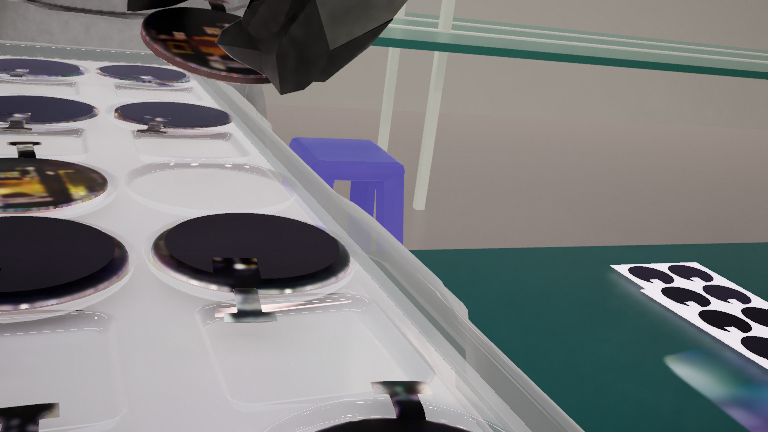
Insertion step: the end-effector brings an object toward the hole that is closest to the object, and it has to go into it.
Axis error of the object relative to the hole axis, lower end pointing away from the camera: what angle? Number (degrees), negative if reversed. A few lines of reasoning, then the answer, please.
If it were straight, the object would be seen about 83° from end-on
It's seen about 67° from end-on
Its rear end leans 83 - 67 = 16° toward the camera, so its lower end points away from the camera
So: +16
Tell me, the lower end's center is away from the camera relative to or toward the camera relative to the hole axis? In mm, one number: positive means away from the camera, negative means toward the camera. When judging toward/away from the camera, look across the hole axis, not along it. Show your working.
Lower end at [221, 48], hole at [213, 182]
Gap along the axis ≈ 36.9 mm
Pushed straight in, it lands at [215, 169]
Its miss has a component of 13.2 px away from the camera
Scale that way ≈ 0.96 px/mm
Offset = 13.2 / 0.96 = 13.8 mm
So: +13.8
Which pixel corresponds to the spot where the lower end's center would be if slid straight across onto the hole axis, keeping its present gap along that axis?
[219, 55]
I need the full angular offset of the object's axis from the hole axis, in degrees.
17°
